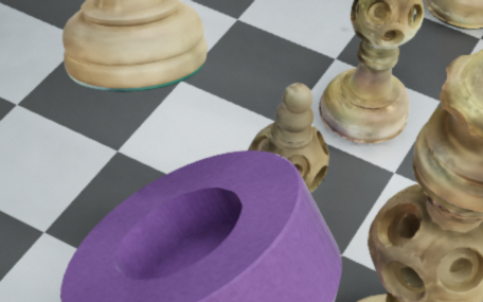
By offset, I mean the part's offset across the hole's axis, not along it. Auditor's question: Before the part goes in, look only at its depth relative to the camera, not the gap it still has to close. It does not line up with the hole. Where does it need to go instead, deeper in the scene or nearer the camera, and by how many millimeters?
Nearer the camera, 2 mm
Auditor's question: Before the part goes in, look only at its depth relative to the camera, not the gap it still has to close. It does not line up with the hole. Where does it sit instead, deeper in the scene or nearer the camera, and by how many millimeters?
Deeper in the scene, 2 mm
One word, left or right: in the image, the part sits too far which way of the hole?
right
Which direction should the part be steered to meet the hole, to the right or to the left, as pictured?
It should be steered to the left.
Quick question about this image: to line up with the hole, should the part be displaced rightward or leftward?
It should be displaced leftward.
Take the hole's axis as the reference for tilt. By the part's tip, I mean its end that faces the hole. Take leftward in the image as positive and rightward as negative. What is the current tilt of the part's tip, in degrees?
22°
